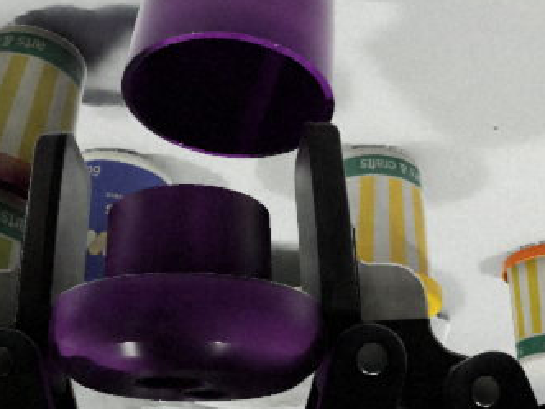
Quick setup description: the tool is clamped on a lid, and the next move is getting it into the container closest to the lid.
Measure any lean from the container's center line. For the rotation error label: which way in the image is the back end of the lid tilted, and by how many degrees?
Right, 7.2°
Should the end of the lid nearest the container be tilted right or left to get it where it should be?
right
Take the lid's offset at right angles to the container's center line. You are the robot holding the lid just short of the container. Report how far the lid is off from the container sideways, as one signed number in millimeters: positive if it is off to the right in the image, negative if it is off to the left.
-3.8 mm
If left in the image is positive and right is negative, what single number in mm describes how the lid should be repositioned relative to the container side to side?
-3.8 mm
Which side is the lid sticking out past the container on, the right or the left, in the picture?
left
